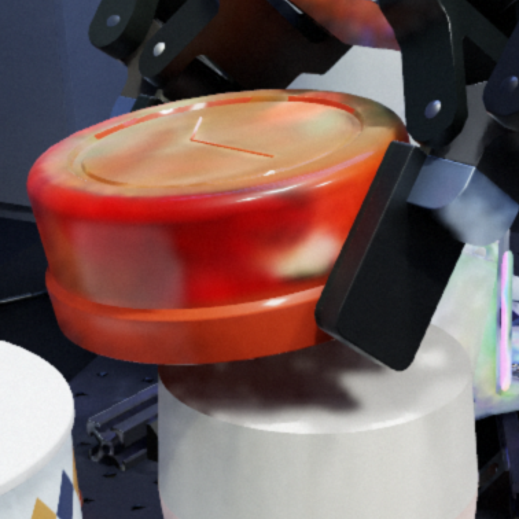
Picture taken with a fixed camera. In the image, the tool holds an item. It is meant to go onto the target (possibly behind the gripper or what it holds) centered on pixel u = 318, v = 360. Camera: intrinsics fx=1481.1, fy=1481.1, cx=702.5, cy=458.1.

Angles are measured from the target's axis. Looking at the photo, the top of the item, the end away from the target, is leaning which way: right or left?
left
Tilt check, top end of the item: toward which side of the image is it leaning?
Left
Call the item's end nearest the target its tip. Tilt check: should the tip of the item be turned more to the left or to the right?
left
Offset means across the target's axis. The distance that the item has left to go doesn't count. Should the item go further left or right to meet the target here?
right
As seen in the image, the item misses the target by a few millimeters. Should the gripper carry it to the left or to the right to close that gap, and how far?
To the right, 12.1 mm
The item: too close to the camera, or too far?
Too far
